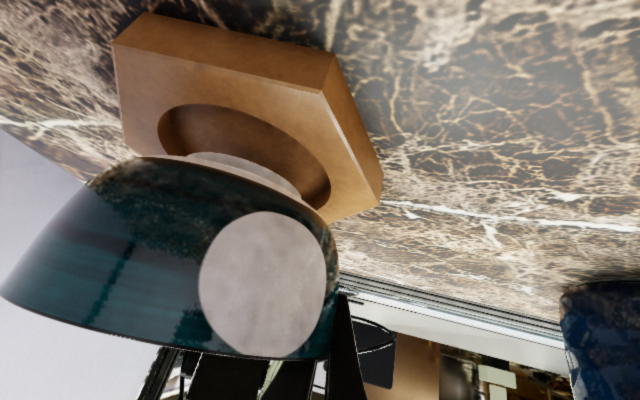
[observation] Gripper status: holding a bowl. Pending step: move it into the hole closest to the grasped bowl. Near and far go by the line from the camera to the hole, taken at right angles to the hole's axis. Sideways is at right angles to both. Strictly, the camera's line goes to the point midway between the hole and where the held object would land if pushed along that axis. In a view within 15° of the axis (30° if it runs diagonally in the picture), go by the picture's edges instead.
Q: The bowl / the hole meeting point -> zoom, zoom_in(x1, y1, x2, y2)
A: zoom_in(100, 0, 440, 340)
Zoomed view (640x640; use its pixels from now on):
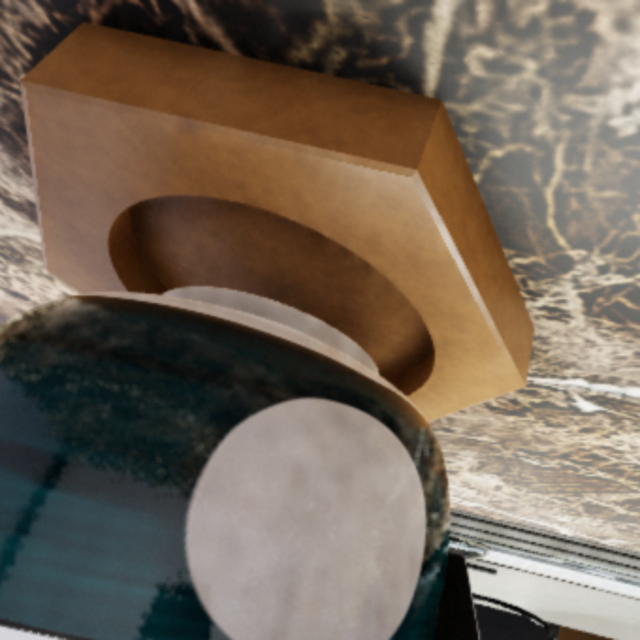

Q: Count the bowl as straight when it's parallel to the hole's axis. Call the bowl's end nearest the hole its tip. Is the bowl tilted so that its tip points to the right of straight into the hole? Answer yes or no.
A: no

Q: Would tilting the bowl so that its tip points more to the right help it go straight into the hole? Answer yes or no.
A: yes

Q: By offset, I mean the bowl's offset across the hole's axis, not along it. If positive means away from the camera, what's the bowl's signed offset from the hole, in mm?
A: +4.8 mm

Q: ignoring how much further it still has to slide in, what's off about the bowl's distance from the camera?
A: it's too far

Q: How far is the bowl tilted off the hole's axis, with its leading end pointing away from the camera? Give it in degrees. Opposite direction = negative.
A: -5.1

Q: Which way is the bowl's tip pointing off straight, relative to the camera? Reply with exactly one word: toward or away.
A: toward

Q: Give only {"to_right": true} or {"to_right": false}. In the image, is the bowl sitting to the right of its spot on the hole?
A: {"to_right": true}
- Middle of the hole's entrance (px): (277, 327)
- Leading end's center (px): (273, 348)
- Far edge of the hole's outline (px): (254, 380)
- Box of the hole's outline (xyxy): [108, 195, 434, 404]
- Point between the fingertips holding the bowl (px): (434, 561)
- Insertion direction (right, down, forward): [0.24, -0.85, 0.47]
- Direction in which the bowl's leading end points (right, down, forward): [0.22, -0.90, 0.37]
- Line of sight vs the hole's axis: 62.3 degrees
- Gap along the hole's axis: 3.9 mm
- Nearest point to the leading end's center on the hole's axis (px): (272, 339)
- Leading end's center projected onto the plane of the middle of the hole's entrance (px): (278, 336)
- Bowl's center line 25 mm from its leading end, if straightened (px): (234, 433)
